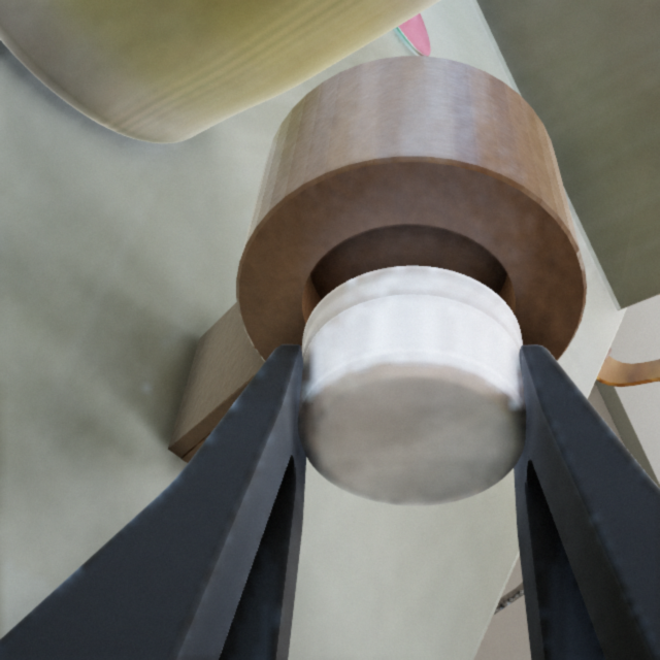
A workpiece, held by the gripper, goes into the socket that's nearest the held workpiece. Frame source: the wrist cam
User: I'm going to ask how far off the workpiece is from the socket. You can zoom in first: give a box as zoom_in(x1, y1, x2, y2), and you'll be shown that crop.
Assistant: zoom_in(260, 60, 650, 450)
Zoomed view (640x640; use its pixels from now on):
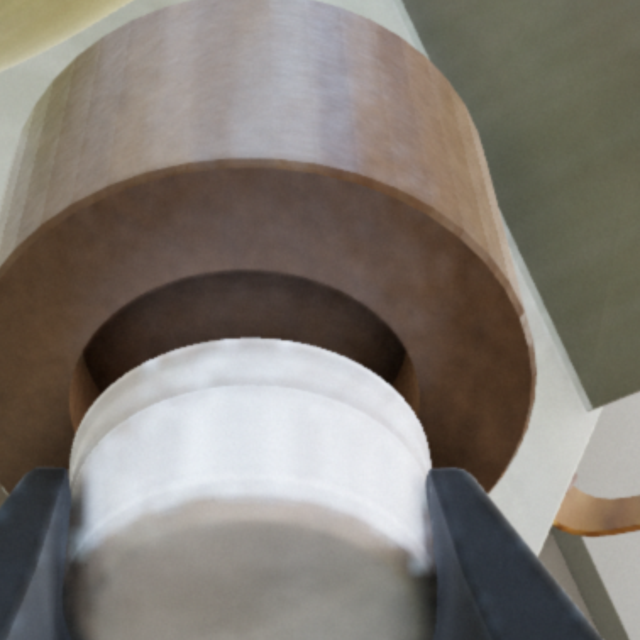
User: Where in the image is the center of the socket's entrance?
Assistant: (242, 412)
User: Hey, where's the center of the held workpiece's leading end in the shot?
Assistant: (247, 475)
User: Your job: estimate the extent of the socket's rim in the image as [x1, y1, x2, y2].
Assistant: [70, 269, 418, 531]
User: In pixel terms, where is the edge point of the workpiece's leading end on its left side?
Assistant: (71, 474)
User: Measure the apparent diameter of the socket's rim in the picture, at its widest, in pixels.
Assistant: 349
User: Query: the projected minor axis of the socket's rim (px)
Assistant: 261
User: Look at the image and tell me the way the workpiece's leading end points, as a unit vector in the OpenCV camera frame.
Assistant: [0.07, -0.68, 0.73]
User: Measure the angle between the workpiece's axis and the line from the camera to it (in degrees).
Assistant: 44
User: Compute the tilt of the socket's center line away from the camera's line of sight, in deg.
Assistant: 42
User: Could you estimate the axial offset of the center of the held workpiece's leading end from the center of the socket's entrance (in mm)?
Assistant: 8.0
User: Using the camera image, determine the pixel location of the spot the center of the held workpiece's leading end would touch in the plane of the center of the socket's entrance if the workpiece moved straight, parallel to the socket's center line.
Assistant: (247, 414)
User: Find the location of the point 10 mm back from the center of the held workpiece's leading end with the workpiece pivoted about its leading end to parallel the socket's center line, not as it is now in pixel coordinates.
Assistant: (247, 560)
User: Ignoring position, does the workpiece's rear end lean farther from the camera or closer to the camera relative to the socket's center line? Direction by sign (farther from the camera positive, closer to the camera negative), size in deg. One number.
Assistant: 0
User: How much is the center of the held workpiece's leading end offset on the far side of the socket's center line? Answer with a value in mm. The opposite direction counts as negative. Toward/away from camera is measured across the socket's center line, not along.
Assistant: 0.3
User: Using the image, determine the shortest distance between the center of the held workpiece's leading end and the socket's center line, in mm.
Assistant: 0.6
